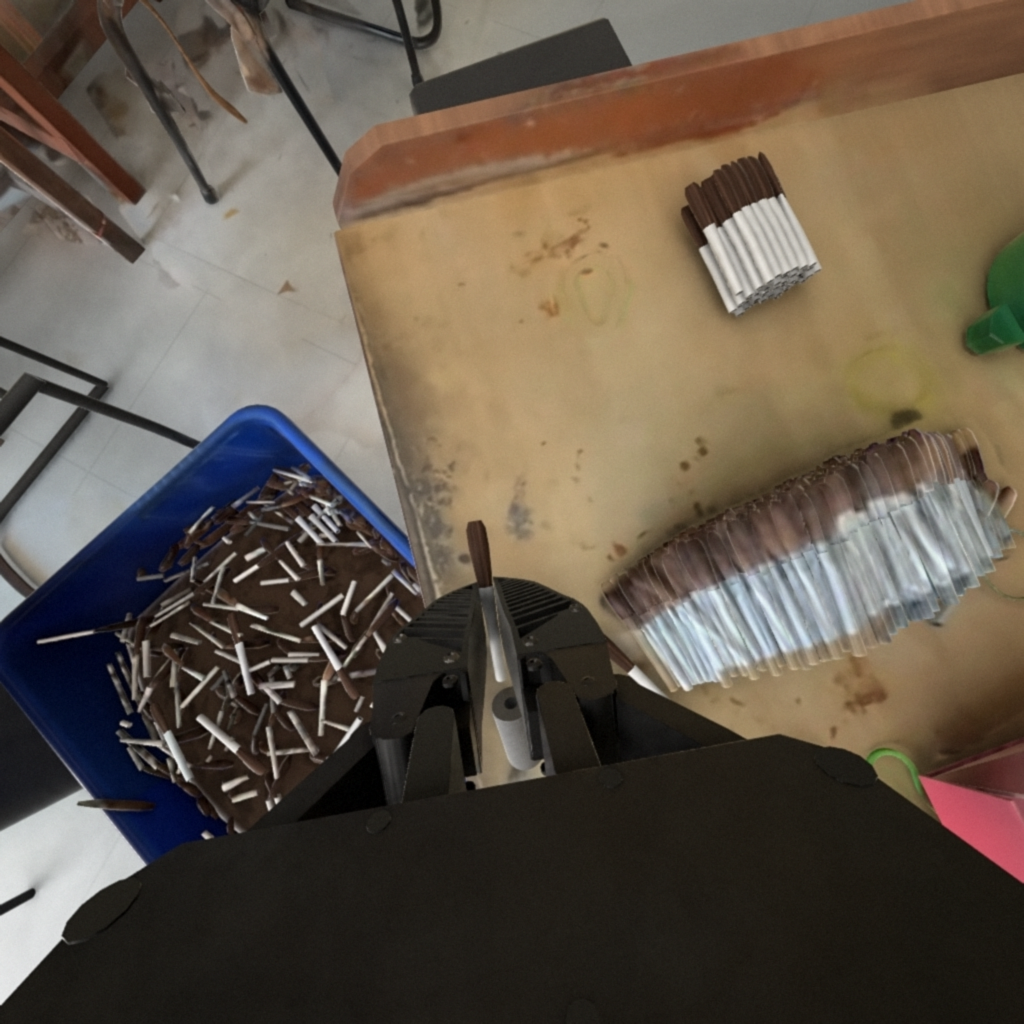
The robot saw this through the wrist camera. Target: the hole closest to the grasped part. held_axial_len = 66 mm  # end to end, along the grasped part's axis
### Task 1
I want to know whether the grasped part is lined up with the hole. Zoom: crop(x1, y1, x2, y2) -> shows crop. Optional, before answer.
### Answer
crop(410, 600, 570, 760)
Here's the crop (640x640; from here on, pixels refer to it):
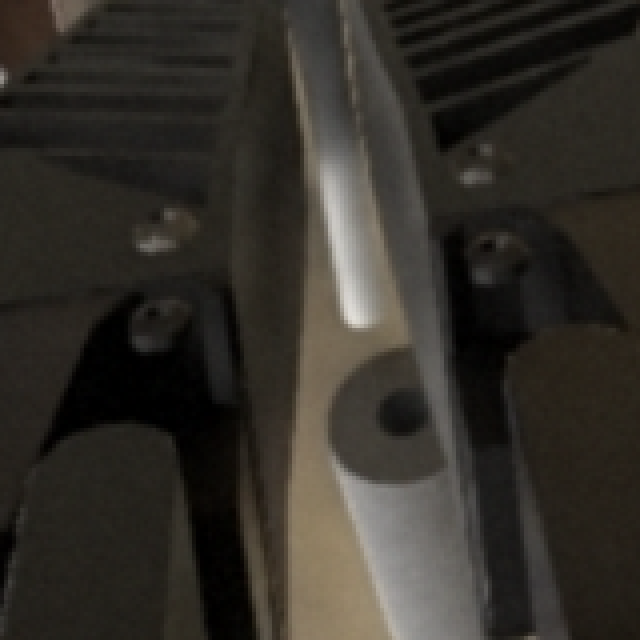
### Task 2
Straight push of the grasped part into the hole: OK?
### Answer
No. Swing the grasped part's rear end 6.5 degrees left and 12.7 degrees towards the camera, pivoting on its leading end. Shift the grasped part 0.8 mm right and 3.7 mm towards the camera. Then slide it straight in.
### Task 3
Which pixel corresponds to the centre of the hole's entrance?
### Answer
[404, 412]
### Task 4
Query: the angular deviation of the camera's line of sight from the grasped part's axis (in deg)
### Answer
56.0
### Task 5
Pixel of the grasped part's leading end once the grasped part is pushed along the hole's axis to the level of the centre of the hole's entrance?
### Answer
[388, 386]
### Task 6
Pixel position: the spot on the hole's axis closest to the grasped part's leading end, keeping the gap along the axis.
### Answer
[381, 338]
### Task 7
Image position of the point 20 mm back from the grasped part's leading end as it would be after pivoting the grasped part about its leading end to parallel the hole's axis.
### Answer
[320, 167]
